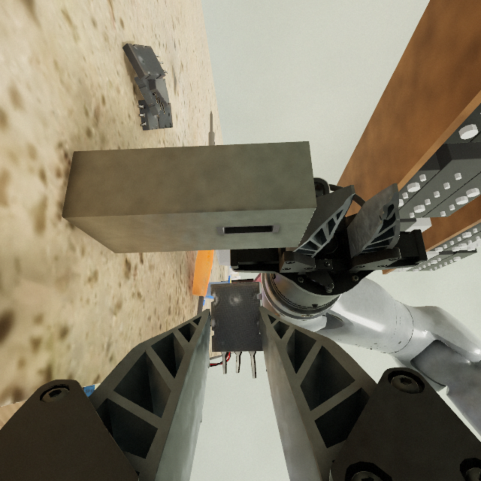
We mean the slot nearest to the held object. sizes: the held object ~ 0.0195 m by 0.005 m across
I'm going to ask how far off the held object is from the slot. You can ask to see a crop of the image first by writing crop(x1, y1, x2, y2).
crop(80, 190, 350, 460)
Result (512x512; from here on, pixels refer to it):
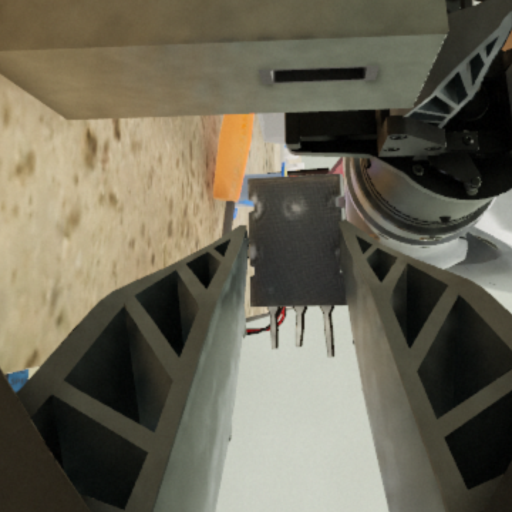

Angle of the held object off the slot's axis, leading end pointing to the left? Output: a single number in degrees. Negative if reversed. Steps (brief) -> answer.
Leading end at (295, 176)
30 mm back along its center line: (301, 328)
If it were straight, that would be at (298, 331)
The difference has a component of 2.0 px to the right
At about 5.11 px/mm, that's 2.0 / 5.11 = 0.4 mm
Its tail end leans asin(0.4 / 30) = 1° that way, so its leading end points to the left
=> +1

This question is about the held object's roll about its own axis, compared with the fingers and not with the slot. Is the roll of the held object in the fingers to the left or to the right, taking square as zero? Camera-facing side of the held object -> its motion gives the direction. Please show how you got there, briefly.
Across its leading end, its midline runs from (250, 178) to (341, 174)
Square in the fingers, that would run from (248, 178) to (341, 174)
So it's rolled about 12° to the left
=> left

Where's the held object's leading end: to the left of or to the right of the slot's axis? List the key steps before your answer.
Leading end at (295, 176), slot at (318, 75)
Gap along the axis ≈ 25.2 mm
Pushed straight in, it lands at (293, 65)
Its miss has a component of 25.4 px to the left
Scale that way ≈ 4.35 px/mm
Offset = 25.4 / 4.35 = 5.8 mm
=> left

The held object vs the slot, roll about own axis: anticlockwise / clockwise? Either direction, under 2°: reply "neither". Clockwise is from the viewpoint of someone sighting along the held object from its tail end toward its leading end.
anticlockwise

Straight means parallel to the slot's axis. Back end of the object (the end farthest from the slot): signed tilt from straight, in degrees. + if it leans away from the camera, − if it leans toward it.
8°

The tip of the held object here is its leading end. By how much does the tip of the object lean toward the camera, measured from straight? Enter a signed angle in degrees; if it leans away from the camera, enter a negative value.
8°

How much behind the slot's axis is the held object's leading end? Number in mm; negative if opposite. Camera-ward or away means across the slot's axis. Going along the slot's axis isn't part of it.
-6.6

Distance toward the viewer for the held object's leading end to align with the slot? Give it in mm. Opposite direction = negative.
-6.6

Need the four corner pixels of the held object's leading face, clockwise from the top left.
(247, 178), (340, 173), (342, 174), (253, 179)

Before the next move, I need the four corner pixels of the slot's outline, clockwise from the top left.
(270, 70), (366, 67), (364, 79), (273, 82)

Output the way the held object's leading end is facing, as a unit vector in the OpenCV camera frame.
[-0.04, -0.98, 0.20]

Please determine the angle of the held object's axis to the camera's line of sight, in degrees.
86

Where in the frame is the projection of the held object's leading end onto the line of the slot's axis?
(322, 181)

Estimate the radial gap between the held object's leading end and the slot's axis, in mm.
8.8
